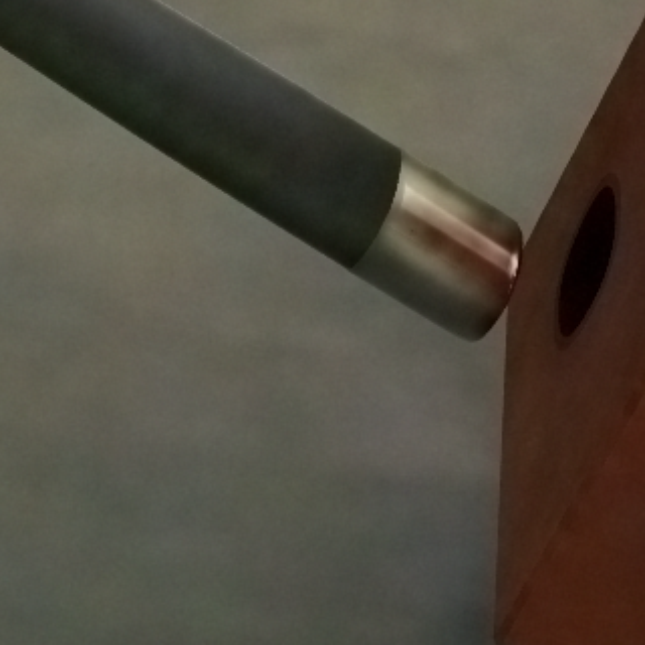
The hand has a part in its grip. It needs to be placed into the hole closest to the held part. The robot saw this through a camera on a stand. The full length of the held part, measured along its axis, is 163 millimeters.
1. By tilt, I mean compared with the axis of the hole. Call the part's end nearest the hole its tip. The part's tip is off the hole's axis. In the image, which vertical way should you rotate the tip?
Up
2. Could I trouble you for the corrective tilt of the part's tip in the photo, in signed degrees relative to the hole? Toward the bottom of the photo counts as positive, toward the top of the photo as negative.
-7.7°
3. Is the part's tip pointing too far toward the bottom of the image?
Yes
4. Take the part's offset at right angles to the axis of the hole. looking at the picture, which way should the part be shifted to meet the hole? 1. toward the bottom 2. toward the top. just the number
2
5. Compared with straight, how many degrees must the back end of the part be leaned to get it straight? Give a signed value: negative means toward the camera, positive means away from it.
+3.8°
